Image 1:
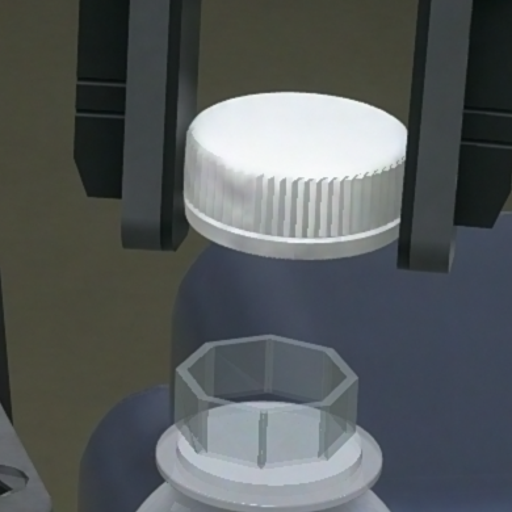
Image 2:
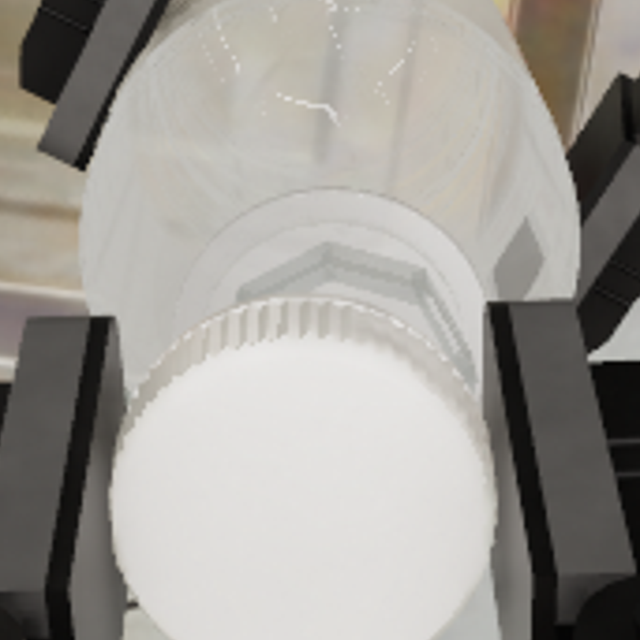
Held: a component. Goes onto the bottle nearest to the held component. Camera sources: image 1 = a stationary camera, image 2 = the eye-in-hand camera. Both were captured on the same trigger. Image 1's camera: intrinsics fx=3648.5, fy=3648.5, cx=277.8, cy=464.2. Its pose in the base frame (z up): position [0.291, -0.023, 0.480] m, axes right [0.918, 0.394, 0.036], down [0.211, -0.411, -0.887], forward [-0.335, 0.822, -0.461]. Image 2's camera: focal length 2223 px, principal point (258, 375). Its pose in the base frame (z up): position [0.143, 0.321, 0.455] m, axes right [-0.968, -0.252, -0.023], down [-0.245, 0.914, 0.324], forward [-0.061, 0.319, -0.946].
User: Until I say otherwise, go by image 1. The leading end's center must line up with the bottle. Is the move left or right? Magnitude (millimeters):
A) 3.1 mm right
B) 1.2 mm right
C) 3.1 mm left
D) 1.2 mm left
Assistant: C

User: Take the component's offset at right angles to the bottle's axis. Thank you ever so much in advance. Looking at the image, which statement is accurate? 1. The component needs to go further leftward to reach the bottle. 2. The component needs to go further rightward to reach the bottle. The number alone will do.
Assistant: 1

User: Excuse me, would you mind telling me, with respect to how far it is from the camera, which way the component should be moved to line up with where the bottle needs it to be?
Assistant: Farther from the camera
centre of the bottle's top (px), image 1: (266, 373)
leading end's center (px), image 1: (296, 216)
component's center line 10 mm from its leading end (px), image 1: (299, 144)
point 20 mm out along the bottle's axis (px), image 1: (271, 237)
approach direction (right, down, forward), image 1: [-0.04, 0.89, 0.46]
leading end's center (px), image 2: (303, 462)
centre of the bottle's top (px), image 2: (343, 392)
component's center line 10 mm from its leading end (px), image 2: (302, 512)
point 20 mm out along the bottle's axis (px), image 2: (346, 472)
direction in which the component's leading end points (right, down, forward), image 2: [0.03, -0.34, 0.94]
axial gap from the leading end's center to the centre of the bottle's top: 24.5 mm
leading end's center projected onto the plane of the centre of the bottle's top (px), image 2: (304, 365)
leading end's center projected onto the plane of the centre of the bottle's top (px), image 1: (289, 384)

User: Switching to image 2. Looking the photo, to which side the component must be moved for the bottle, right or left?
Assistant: Right

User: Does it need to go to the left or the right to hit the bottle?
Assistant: right

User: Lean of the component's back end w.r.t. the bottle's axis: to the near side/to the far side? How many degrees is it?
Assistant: 1° to the far side
